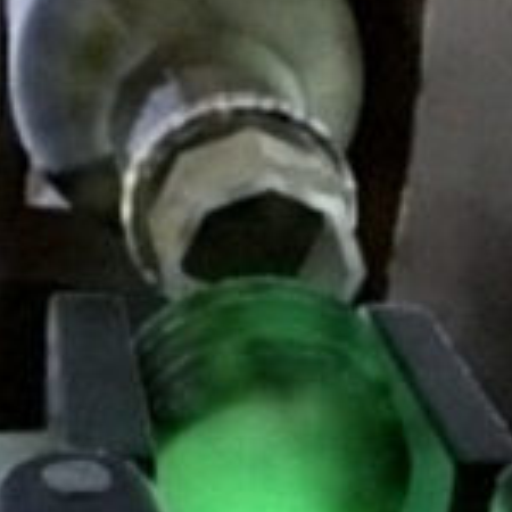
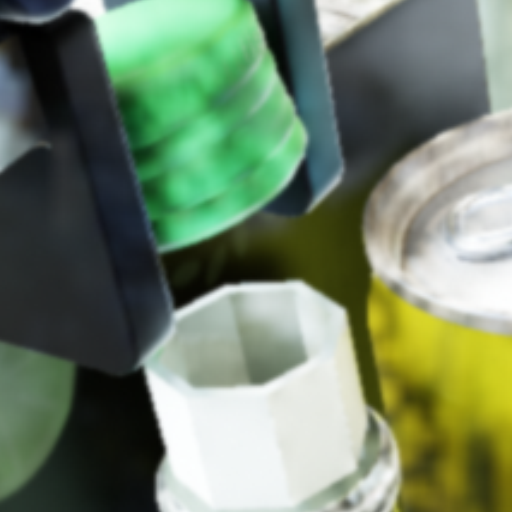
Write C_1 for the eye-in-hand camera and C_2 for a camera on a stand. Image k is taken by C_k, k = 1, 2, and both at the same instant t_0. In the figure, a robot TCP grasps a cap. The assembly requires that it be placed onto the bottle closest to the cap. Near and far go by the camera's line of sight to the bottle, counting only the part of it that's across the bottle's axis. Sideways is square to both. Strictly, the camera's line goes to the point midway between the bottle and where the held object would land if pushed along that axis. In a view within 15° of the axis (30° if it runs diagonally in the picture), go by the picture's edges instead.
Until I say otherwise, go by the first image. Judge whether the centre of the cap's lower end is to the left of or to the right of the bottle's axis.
left
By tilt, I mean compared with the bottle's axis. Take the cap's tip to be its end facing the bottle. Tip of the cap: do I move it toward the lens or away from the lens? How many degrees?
Away from the lens, 11°
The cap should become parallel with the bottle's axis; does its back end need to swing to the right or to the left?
right
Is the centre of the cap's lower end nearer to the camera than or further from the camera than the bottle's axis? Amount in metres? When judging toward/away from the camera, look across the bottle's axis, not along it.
further, 0.0038 m
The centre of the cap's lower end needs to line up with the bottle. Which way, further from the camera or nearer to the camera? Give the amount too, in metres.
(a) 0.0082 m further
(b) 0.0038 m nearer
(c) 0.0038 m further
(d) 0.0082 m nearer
b
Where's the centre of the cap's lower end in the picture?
(248, 381)
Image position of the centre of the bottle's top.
(263, 273)
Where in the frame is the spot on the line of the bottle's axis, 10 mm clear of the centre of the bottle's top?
(278, 314)
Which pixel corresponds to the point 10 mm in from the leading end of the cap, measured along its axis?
(261, 450)
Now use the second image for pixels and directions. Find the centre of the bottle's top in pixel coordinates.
(243, 337)
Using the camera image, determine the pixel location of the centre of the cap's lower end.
(189, 197)
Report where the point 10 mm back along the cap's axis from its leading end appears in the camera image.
(150, 108)
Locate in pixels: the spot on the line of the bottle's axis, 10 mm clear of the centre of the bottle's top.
(223, 253)
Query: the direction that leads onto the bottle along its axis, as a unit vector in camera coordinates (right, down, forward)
[0.19, 0.83, 0.53]
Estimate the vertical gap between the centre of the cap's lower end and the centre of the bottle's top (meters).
0.0137 m
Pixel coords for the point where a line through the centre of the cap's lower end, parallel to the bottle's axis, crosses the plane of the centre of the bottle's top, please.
(216, 311)
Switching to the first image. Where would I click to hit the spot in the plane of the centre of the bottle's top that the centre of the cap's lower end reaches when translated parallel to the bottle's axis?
(229, 321)
